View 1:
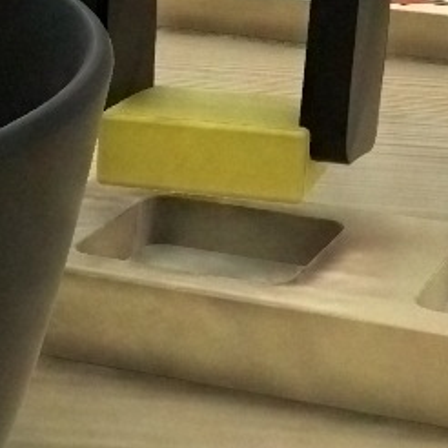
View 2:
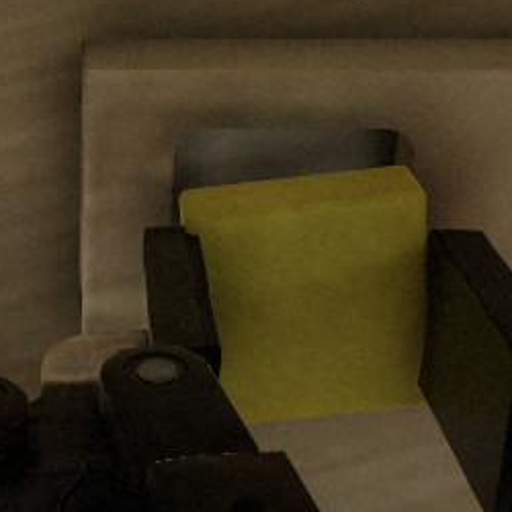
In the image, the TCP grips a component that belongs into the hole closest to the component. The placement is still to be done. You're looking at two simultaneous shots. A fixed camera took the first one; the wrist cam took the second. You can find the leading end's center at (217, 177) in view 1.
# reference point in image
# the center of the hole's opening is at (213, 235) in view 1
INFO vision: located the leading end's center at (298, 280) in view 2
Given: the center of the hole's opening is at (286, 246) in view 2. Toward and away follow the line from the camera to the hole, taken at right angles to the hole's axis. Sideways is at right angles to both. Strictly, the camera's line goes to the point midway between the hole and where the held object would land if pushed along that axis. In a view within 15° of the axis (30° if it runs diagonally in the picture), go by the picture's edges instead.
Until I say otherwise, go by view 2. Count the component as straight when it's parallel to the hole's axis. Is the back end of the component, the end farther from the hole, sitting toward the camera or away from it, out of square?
Toward the camera

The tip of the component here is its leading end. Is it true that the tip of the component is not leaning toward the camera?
Yes

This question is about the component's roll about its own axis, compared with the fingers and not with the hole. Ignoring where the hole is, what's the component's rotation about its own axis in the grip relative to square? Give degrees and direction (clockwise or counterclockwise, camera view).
7° counterclockwise

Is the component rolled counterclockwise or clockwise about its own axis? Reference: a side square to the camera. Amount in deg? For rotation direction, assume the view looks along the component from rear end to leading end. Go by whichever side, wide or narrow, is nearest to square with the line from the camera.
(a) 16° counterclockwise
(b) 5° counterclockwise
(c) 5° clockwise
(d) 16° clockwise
d

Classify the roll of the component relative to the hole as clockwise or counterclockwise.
Counterclockwise

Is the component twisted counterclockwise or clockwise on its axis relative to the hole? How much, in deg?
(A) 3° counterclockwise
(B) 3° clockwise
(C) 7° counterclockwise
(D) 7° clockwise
C
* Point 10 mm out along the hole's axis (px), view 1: (217, 172)
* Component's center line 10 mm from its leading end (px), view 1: (222, 111)
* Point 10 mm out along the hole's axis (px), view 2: (298, 280)
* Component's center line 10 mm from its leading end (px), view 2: (310, 313)
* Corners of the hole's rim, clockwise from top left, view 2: (174, 128), (418, 129), (387, 354), (163, 355)
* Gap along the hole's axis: 9.4 mm
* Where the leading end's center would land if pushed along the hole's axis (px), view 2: (286, 248)
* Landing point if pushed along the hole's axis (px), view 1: (213, 236)
